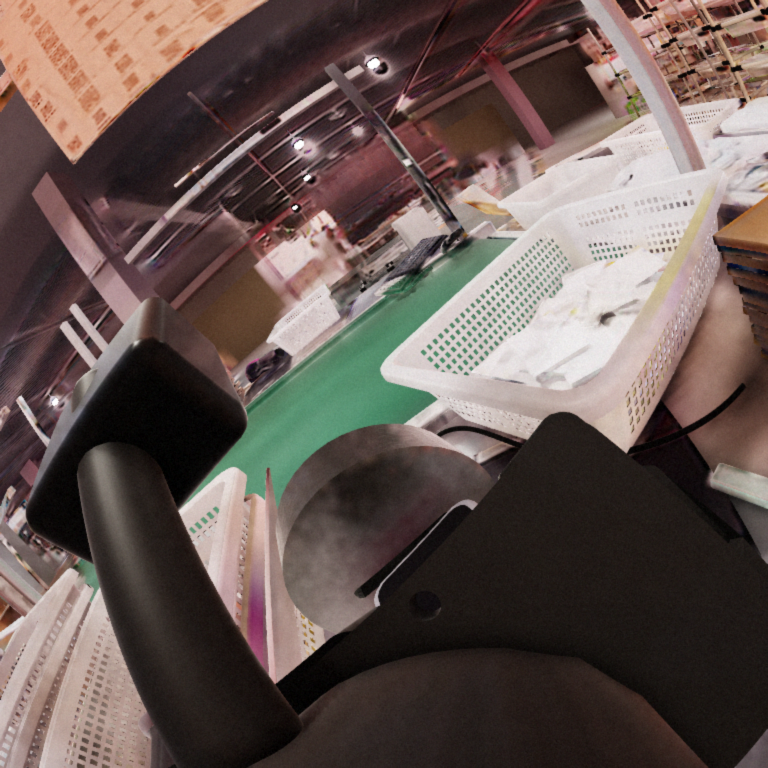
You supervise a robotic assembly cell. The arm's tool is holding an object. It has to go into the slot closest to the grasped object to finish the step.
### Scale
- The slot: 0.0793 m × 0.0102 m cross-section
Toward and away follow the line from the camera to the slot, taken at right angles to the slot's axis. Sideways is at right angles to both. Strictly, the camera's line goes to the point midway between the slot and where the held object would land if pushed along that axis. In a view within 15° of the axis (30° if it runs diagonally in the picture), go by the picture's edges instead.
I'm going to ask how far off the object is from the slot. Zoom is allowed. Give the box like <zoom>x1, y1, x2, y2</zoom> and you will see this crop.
<zoom>250, 380, 500, 630</zoom>
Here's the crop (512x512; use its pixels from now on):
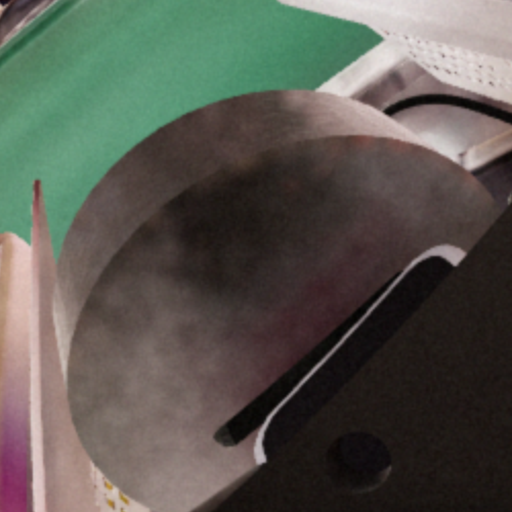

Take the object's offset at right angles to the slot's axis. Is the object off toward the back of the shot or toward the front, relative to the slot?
Toward the front

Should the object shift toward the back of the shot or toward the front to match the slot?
Toward the back

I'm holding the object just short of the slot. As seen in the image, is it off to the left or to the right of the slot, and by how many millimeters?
To the right, 11 mm

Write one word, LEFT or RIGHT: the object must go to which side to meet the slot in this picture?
LEFT

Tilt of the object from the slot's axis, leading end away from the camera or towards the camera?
Away

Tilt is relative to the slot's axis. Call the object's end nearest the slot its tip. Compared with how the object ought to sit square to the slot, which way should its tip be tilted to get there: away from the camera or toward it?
Toward it

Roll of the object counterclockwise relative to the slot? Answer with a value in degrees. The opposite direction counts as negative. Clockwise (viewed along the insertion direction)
6

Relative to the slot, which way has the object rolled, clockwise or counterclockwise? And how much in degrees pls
6° counterclockwise

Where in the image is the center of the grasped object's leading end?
(350, 344)

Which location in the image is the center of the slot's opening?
(315, 363)

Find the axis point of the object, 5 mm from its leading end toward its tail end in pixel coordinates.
(355, 352)

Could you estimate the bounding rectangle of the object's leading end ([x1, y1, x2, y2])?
[267, 255, 432, 427]

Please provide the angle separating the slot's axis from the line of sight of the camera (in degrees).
43

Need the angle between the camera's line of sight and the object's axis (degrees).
31

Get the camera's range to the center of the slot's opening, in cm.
24.6 cm

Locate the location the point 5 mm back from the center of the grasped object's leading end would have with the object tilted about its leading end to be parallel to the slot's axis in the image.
(358, 354)

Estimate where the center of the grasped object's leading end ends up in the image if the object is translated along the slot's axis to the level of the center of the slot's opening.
(325, 311)
